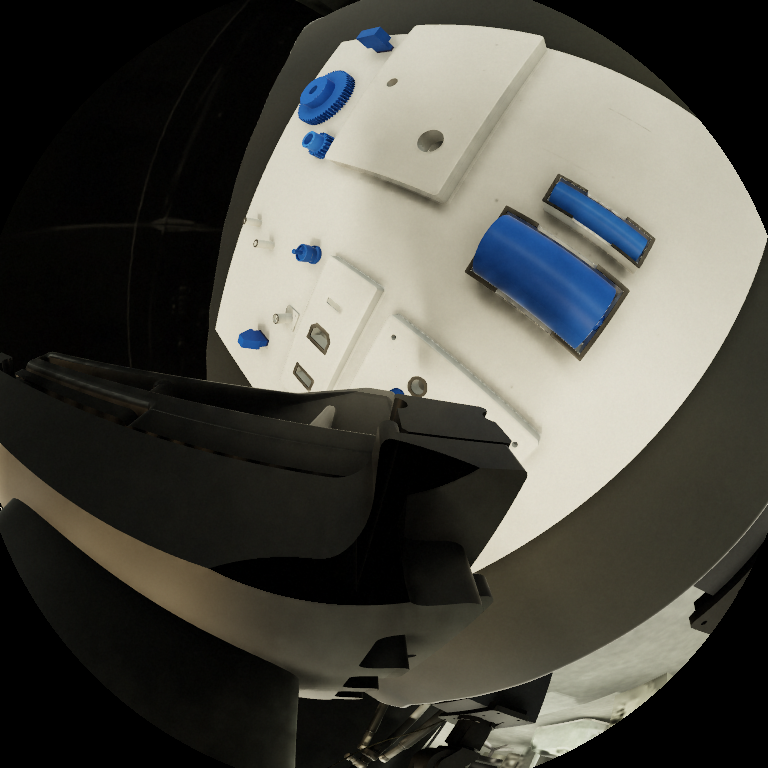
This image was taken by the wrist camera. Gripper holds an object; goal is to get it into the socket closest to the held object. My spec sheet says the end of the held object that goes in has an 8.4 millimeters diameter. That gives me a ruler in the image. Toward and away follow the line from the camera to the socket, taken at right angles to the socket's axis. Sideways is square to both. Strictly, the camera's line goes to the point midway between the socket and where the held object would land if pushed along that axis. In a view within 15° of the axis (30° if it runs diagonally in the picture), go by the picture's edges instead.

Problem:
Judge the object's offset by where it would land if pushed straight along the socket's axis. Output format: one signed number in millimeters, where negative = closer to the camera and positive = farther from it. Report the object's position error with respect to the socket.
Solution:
-3.0
